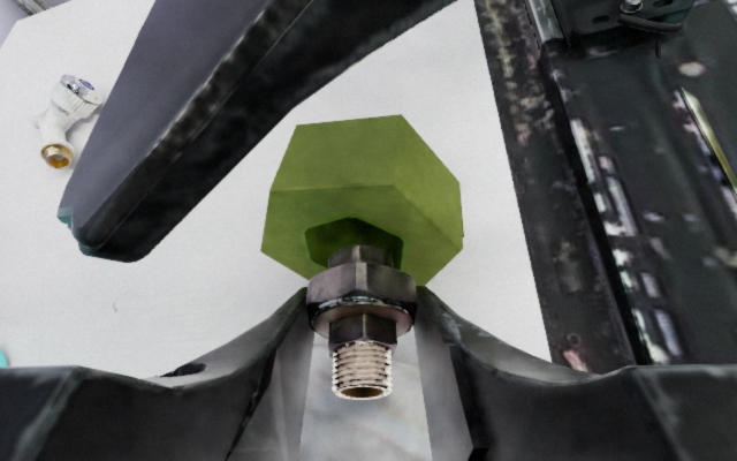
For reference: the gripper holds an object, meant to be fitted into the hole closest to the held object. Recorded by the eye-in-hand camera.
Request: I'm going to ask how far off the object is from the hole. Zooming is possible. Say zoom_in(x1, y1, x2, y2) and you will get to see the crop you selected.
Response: zoom_in(210, 150, 520, 460)
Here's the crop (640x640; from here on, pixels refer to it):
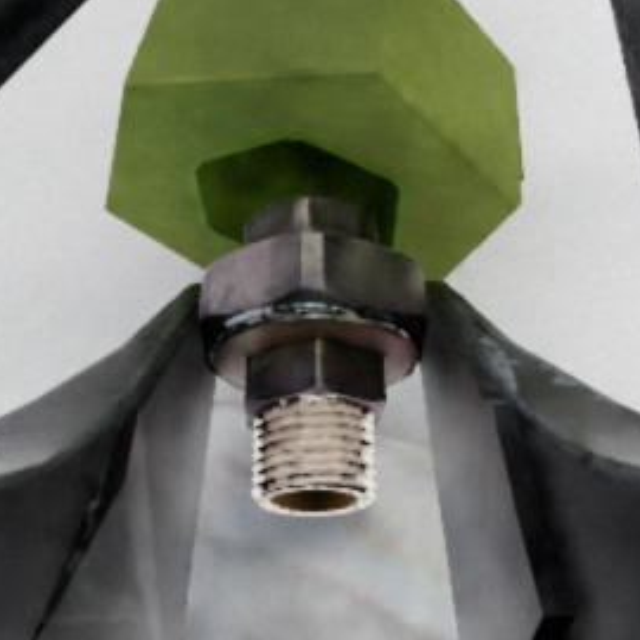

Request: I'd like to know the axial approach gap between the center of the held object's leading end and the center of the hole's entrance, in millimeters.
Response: 4.6 mm

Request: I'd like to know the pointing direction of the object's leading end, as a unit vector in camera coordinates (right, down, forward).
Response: [-0.01, -0.79, 0.62]

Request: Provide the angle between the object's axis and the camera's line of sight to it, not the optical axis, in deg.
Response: 57°

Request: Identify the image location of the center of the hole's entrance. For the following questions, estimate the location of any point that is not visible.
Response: (298, 209)

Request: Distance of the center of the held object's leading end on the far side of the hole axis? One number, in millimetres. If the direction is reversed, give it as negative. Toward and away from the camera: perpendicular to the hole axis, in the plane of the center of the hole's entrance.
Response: -0.9

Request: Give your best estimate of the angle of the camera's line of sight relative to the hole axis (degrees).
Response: 56°

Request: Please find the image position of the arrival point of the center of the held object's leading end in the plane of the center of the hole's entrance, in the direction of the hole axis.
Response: (316, 210)

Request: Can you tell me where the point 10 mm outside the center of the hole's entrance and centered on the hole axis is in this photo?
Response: (290, 251)

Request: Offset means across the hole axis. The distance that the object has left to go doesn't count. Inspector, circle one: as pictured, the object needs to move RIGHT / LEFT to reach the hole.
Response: Left

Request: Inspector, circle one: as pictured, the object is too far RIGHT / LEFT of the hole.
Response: Right

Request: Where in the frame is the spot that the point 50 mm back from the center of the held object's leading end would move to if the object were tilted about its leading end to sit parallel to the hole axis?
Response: (271, 489)

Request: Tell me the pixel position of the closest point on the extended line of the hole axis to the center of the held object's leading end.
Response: (295, 228)

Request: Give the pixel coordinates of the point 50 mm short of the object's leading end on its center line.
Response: (314, 491)

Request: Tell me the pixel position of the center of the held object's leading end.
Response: (313, 229)
